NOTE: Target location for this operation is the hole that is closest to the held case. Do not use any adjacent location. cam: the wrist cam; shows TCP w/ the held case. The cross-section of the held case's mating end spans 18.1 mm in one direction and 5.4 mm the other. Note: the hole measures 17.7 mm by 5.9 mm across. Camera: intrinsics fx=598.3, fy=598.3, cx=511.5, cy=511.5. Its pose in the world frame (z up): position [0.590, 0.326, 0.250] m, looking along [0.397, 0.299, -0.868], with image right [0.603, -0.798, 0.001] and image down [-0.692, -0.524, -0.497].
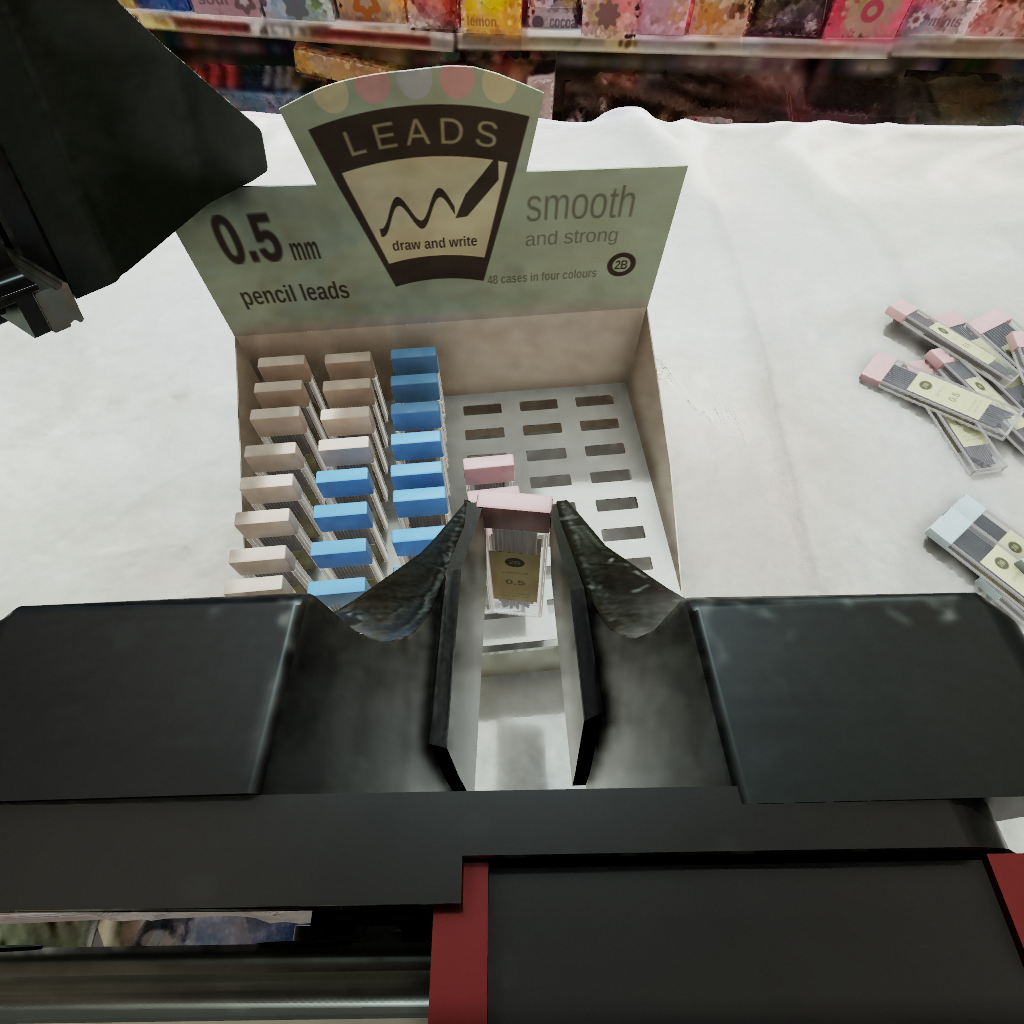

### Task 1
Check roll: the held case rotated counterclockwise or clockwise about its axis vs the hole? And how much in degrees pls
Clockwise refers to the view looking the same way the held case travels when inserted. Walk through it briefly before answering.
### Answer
Across its bottom, its midline runs from [490, 606] to [542, 611]
Matched to the hole, that would run from [490, 611] to [542, 606]
So it's rolled about 12° clockwise
So: Clockwise, 12°
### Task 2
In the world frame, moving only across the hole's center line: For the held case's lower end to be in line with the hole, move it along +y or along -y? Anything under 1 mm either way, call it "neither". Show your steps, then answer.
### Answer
Move right ≈ -5.2 mm, along [0.61, -0.79, 0.00]
Move to the far side ≈ 6.2 mm, along [0.79, 0.61, 0.00]
y: -5.2 × -0.79 + 6.2 × 0.61 = 7.9 mm
So: +y
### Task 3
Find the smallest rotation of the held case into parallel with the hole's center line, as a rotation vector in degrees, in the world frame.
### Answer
[1, 1, 0]
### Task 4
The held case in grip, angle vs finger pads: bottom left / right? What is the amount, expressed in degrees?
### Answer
0°
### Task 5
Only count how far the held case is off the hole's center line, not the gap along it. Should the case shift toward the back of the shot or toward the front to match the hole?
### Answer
Toward the back
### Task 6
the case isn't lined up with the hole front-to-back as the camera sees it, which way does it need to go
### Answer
back, away from the camera
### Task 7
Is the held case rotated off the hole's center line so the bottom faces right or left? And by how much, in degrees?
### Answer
Right, 1°
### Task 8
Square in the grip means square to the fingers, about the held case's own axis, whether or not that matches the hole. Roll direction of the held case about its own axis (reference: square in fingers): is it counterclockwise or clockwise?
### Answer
Clockwise
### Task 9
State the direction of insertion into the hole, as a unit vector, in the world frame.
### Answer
[0.00, 0.00, -1.00]
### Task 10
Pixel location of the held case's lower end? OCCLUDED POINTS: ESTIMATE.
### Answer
[516, 608]
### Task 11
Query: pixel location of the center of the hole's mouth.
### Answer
[502, 611]
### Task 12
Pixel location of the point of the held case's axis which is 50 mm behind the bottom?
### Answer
[515, 544]
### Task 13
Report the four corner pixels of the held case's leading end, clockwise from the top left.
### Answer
[491, 598], [543, 604], [541, 618], [489, 613]
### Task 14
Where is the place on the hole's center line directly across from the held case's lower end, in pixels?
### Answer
[501, 592]
